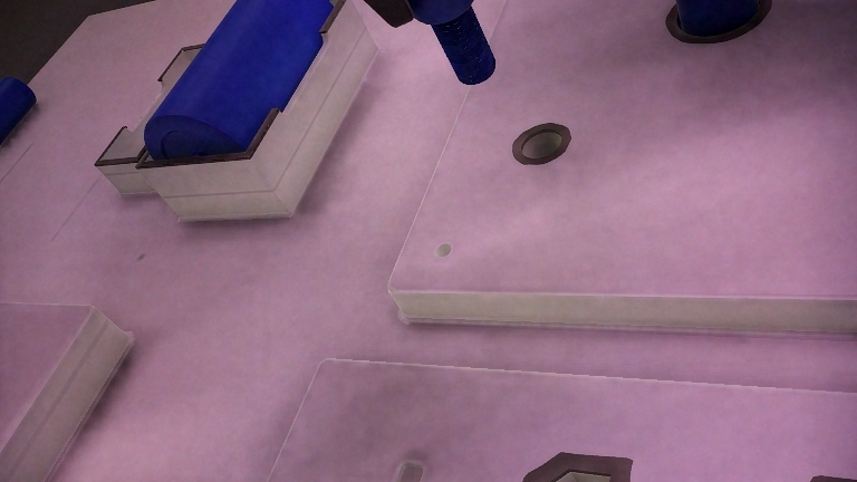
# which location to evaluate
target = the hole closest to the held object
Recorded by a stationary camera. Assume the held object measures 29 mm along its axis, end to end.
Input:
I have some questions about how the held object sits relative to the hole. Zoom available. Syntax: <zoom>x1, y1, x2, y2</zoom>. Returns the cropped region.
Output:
<zoom>350, 0, 600, 250</zoom>
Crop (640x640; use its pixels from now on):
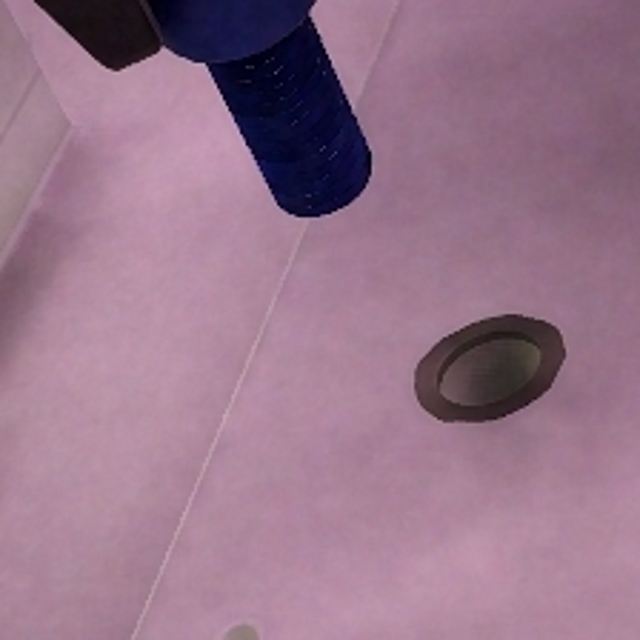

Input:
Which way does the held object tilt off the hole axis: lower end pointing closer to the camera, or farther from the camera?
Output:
Farther

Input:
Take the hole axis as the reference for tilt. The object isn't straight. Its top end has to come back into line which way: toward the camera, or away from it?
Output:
away

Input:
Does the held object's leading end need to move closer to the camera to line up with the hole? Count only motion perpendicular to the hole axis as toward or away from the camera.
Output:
Yes

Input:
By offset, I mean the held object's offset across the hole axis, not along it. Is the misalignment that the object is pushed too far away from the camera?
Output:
Yes

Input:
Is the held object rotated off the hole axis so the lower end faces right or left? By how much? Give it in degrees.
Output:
0°

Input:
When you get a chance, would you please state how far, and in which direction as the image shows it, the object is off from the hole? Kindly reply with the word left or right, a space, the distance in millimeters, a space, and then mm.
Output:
left 6.1 mm

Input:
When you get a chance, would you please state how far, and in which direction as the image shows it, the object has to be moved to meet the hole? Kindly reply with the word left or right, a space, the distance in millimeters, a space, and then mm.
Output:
right 6.1 mm
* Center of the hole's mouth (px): (488, 367)
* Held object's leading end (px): (324, 179)
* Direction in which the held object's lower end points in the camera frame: [0.33, 0.47, 0.82]
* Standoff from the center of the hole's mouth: 20.4 mm
